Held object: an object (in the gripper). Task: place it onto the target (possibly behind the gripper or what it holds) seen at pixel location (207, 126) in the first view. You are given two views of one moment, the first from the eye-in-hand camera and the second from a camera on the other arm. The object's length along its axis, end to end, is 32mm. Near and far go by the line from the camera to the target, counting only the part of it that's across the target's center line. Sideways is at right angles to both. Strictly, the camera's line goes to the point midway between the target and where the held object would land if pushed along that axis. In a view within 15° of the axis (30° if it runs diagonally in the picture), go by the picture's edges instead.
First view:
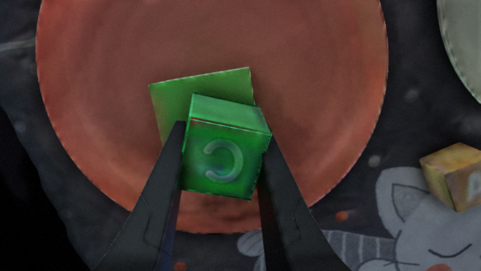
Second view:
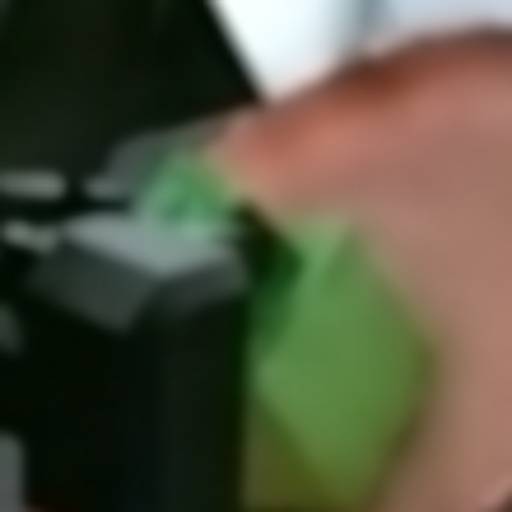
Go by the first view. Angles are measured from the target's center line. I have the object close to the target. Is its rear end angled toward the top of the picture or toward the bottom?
Bottom

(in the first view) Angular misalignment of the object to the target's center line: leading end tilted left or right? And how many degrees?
6° left

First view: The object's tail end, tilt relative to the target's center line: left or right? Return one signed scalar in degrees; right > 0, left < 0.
+6

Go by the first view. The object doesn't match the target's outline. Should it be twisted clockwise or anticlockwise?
anticlockwise

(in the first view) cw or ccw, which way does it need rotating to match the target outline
ccw

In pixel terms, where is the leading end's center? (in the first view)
[219, 129]

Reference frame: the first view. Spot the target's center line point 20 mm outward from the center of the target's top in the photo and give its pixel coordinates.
[201, 136]

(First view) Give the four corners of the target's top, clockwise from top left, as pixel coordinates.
[147, 84], [249, 67], [264, 165], [169, 179]

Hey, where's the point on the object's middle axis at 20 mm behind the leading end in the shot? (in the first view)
[221, 148]

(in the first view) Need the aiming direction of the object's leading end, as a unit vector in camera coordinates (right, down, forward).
[-0.09, -0.42, 0.90]

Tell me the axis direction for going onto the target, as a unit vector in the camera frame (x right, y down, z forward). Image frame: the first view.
[0.02, -0.26, 0.97]

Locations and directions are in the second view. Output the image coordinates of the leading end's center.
[237, 289]

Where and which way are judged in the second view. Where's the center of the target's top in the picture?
[233, 299]

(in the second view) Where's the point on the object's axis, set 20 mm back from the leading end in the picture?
[194, 248]

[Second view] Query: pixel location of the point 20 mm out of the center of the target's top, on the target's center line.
[192, 246]

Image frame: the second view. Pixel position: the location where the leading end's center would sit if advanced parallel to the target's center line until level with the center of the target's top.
[249, 304]

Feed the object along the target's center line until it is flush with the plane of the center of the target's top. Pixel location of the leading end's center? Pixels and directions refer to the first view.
[220, 126]

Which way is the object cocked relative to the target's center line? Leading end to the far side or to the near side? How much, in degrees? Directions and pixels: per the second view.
9° to the far side
